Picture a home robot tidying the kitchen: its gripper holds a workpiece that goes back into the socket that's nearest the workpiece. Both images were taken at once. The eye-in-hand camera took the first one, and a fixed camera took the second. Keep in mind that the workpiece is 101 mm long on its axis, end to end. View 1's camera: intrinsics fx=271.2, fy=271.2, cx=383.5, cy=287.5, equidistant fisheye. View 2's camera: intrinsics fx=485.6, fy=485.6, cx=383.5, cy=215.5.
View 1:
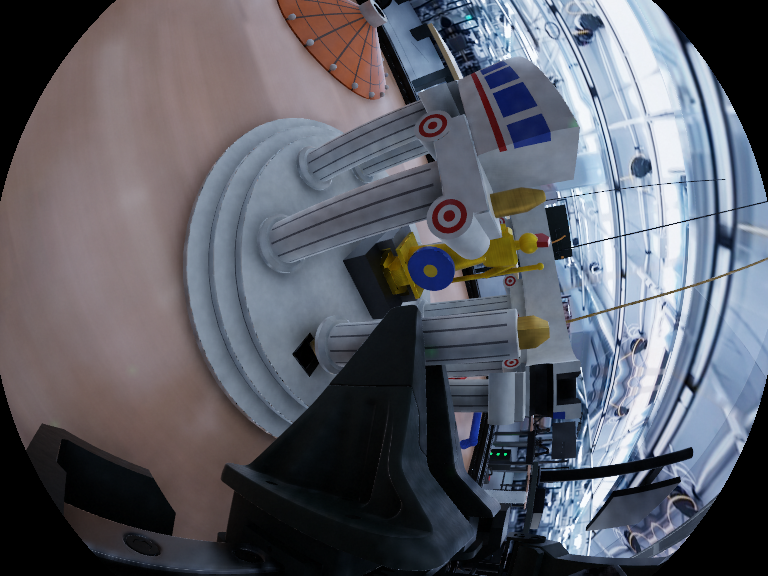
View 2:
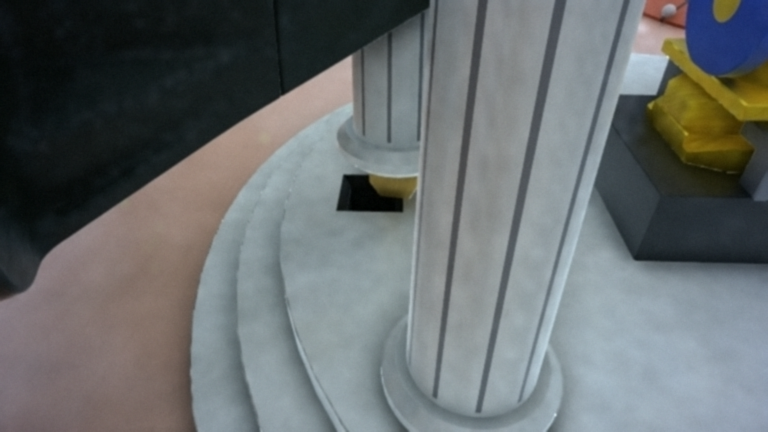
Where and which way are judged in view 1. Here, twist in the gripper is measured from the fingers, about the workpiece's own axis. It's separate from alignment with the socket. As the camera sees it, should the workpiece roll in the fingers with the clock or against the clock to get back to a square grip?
against the clock

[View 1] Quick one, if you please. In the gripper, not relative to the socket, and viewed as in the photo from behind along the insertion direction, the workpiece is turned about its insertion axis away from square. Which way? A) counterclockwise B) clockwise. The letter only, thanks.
B

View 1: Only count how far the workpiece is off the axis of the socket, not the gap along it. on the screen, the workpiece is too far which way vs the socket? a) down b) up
b

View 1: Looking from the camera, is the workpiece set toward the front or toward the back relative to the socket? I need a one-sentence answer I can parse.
It is set toward the back.

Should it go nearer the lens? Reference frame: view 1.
Yes

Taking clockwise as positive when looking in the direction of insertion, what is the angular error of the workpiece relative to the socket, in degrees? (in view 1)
9°

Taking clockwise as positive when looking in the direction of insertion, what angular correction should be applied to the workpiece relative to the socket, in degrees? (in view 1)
-9°
